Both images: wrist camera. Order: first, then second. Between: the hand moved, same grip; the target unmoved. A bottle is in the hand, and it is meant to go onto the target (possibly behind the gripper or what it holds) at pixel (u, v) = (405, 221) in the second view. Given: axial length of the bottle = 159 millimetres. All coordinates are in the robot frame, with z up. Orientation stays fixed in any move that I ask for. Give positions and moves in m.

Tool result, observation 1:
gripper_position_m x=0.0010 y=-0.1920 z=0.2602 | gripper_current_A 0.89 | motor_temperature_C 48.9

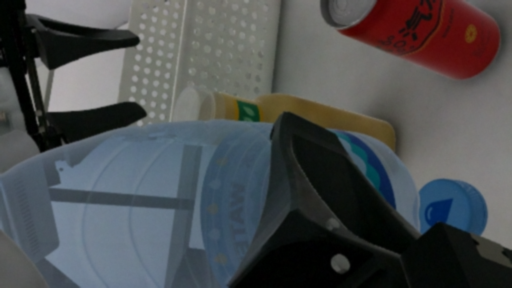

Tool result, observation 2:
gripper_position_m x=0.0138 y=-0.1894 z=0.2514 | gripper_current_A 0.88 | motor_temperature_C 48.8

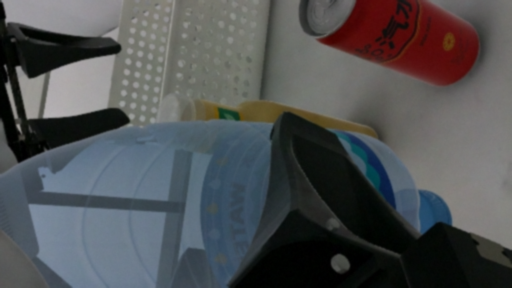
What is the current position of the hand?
x=0.0138 y=-0.1894 z=0.2514

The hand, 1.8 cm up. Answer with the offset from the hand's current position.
x=0.0000 y=0.0000 z=0.0180

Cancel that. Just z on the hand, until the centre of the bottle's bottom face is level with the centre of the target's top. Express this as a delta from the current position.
x=0.0000 y=0.0000 z=-0.0328
